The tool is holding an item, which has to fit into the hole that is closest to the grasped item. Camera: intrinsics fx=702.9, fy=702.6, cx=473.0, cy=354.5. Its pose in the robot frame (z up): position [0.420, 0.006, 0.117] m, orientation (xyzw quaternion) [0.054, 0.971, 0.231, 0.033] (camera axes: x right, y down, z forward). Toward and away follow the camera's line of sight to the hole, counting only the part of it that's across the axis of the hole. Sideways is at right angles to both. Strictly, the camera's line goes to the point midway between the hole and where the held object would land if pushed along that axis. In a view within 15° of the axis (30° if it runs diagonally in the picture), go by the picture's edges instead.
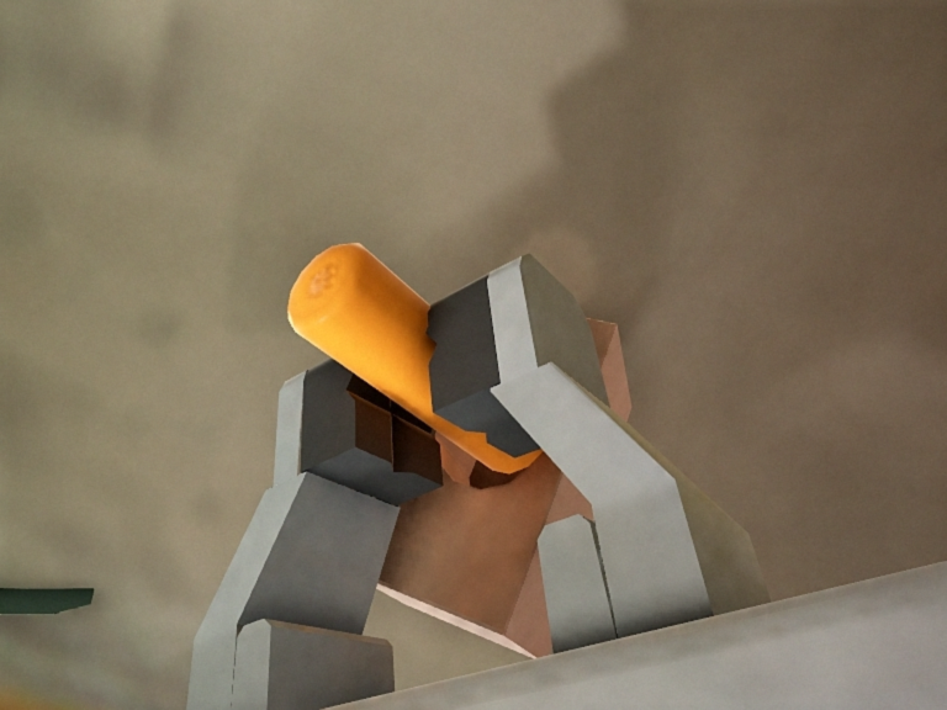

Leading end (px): (520, 438)
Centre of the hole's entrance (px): (487, 435)
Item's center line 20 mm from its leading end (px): (441, 376)
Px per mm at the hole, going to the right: 6.2
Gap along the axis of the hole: 2.5 mm
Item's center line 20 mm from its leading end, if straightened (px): (488, 380)
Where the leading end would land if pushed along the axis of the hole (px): (523, 444)
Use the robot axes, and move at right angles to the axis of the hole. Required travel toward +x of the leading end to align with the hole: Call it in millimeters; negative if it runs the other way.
5.8
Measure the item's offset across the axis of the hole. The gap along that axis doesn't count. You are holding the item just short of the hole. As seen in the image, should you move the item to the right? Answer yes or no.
No
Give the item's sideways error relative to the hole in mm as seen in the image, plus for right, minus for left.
+4.3 mm
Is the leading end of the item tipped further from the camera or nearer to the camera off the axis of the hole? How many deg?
16 deg nearer
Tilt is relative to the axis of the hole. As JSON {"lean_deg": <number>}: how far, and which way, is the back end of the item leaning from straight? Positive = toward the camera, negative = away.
{"lean_deg": -16}
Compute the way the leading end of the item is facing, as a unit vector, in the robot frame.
[-0.48, 0.80, -0.37]
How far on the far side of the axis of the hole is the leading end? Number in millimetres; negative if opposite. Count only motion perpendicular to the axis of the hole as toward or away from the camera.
-4.6
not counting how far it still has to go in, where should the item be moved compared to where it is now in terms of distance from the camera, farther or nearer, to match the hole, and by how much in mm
farther, 4.6 mm
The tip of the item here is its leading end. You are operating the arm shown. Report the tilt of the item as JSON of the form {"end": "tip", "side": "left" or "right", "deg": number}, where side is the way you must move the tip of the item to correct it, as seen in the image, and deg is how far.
{"end": "tip", "side": "left", "deg": 15}
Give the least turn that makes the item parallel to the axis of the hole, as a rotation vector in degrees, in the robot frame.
[-7, -12, -17]
